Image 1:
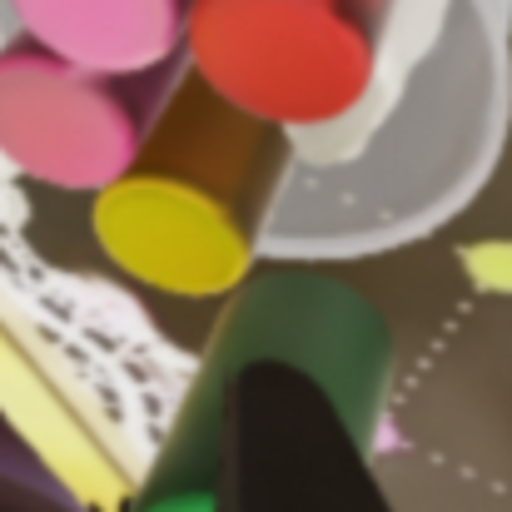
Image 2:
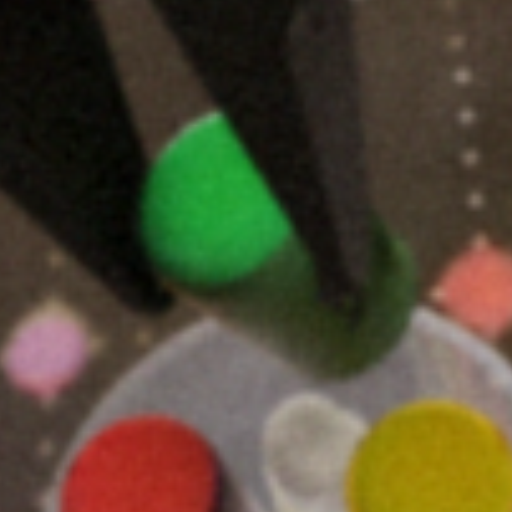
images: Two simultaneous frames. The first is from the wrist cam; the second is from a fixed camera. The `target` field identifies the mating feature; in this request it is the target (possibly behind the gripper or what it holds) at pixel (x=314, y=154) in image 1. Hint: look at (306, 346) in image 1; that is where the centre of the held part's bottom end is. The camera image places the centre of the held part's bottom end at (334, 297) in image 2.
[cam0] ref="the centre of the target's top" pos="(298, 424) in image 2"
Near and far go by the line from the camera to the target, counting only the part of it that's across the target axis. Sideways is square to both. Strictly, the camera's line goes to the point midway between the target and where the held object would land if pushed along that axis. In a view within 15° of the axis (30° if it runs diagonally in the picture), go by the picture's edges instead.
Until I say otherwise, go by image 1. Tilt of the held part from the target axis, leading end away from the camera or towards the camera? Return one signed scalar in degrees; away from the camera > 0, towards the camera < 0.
12
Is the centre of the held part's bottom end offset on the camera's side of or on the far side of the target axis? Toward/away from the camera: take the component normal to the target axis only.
far side
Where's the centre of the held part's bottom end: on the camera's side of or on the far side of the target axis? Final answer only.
far side
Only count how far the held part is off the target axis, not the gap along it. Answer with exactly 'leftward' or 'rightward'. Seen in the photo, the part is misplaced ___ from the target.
rightward
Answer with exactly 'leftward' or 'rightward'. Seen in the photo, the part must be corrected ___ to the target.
leftward
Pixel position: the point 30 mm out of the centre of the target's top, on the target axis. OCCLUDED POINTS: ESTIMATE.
(202, 426)
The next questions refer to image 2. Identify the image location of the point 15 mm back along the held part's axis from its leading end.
(266, 237)
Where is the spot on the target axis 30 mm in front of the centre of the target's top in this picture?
(225, 305)
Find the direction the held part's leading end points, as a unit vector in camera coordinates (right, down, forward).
[0.36, 0.37, 0.85]
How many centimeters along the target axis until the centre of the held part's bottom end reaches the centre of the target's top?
1.52 cm
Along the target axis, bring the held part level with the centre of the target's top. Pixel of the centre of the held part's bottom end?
(361, 357)
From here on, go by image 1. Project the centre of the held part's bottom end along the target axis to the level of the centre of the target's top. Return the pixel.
(350, 221)
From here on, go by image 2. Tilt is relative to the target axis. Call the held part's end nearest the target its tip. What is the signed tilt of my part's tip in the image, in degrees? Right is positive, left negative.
12°
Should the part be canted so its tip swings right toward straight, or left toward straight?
Left
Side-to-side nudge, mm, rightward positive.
-8.7 mm
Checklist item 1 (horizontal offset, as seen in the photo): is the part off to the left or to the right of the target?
Right
